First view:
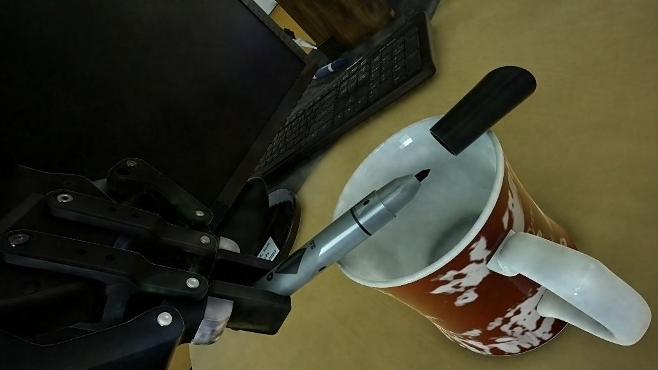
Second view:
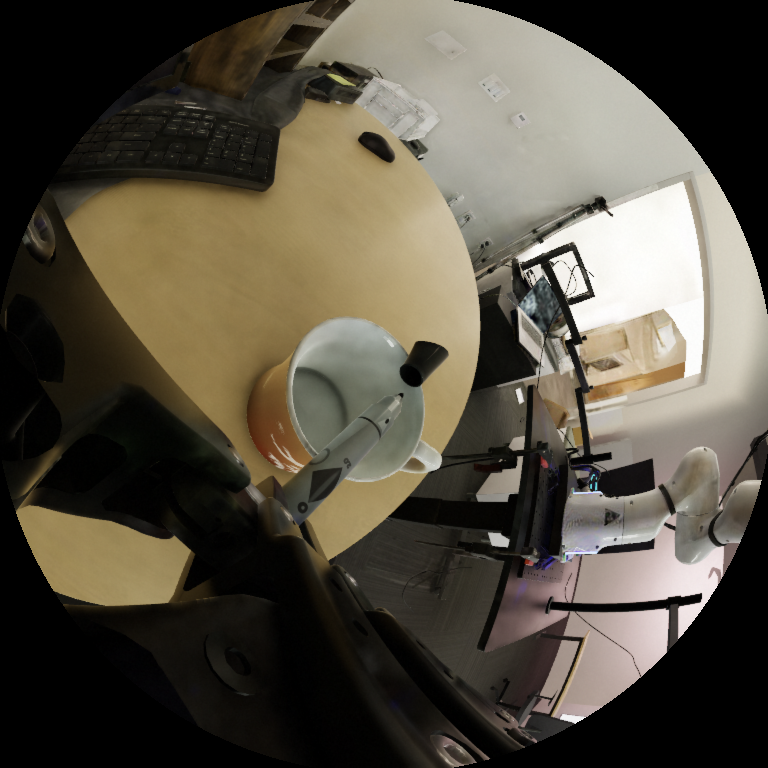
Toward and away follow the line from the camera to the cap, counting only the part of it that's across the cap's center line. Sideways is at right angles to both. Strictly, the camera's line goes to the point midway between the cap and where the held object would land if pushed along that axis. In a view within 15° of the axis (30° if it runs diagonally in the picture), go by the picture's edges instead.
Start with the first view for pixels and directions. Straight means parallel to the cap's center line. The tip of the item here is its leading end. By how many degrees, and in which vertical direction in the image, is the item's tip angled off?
5° down
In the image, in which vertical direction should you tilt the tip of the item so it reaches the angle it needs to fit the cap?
Up
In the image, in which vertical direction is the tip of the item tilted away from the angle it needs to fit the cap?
Down
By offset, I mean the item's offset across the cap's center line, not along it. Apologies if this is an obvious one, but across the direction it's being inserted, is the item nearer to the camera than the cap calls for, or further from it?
nearer
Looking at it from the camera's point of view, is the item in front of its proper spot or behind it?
front
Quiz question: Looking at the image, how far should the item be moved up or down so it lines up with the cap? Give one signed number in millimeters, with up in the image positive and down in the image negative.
+4 mm
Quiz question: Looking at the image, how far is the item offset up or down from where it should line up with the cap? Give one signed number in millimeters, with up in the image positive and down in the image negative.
-4 mm
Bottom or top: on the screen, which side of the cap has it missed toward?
bottom
